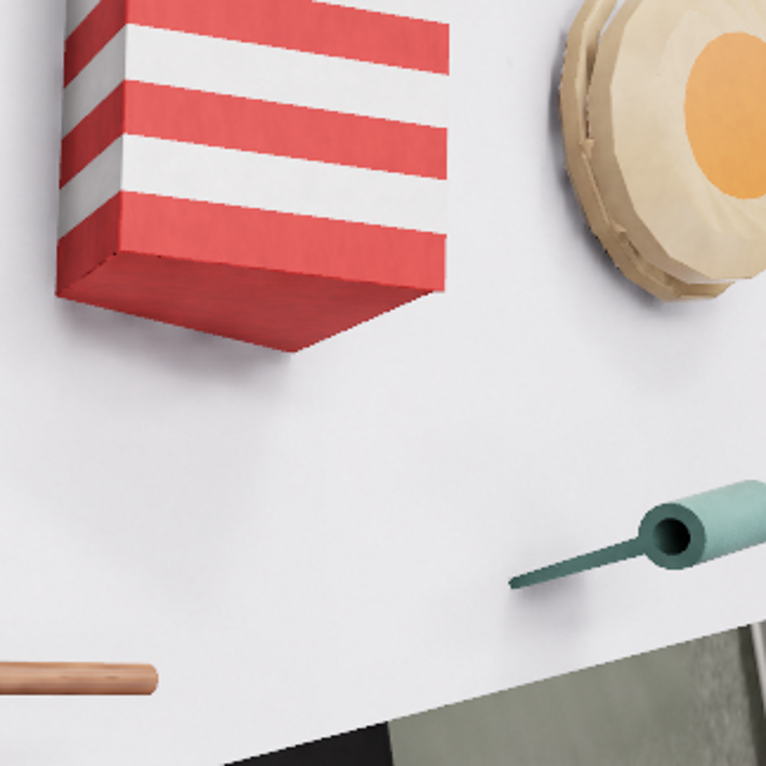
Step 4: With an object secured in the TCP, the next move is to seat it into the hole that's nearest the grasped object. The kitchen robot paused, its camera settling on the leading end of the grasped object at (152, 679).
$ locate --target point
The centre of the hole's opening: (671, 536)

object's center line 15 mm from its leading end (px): (66, 678)
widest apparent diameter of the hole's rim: 38 px
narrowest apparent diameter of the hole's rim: 36 px
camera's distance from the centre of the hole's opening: 37.3 cm
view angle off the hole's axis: 31 degrees
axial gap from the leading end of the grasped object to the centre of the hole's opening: 155.0 mm
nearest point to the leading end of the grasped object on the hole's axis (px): (135, 699)
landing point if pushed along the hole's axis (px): (692, 518)

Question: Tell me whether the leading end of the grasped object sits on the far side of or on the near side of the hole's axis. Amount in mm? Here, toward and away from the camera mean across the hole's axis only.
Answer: 5.5 mm to the near side

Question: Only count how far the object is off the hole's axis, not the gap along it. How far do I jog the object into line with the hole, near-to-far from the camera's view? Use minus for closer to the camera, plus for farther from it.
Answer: +5.5 mm

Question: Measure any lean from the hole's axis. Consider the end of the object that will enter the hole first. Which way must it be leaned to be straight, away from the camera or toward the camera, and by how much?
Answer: Away from the camera, 12°

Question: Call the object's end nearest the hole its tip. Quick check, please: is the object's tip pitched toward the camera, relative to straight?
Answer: Yes

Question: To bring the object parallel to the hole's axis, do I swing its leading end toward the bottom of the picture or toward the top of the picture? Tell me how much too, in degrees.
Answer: 15 degrees up

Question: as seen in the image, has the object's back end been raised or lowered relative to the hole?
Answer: it's been raised.
